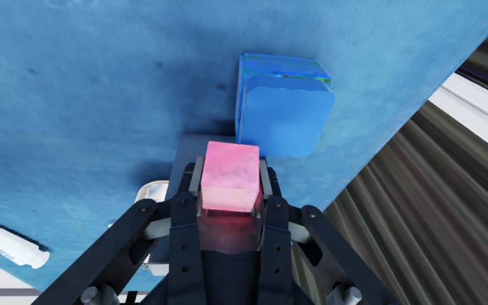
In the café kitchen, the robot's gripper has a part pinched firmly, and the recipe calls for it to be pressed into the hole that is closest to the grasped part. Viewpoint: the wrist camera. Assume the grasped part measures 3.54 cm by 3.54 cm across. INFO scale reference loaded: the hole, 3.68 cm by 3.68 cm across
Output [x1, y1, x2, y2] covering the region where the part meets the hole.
[180, 140, 280, 240]
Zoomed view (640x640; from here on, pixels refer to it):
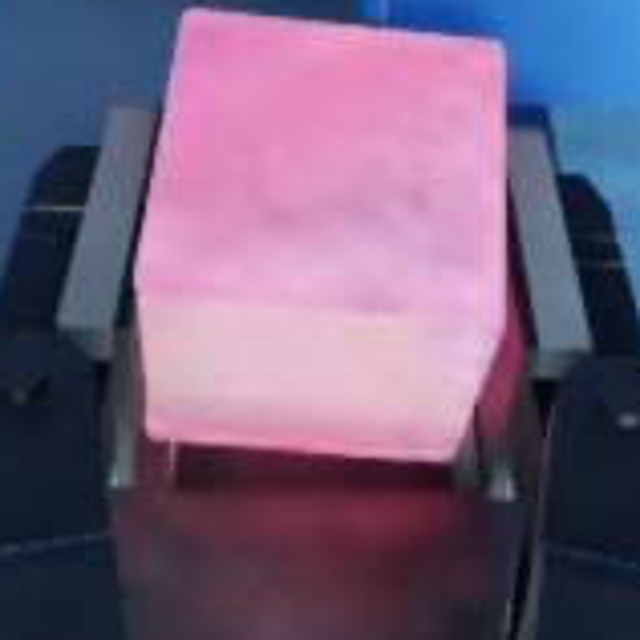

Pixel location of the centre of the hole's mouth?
[324, 357]

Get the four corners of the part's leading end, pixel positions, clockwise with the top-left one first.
[187, 178], [457, 204], [452, 466], [144, 441]

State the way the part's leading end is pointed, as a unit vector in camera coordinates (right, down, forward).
[-0.12, 0.59, 0.80]

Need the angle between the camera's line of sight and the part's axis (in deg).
26.7°

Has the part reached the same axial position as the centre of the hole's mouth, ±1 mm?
no

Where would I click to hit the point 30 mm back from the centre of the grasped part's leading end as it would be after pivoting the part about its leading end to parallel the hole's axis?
[332, 146]

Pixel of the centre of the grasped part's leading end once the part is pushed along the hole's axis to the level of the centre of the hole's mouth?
[307, 354]

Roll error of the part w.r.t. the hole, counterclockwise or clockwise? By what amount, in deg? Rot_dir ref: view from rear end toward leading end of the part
clockwise, 4.1°

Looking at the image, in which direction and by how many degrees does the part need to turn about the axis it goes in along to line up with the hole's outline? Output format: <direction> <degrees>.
counterclockwise 4.1

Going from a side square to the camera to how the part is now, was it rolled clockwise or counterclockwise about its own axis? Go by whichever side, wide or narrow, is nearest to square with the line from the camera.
counterclockwise

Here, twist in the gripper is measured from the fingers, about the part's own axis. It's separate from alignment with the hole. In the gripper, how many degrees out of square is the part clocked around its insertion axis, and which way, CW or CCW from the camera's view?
2.6° CW

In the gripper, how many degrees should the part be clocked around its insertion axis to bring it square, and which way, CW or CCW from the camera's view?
2.6° CCW

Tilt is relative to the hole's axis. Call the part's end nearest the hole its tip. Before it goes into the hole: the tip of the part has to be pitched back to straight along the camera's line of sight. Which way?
Toward the lens
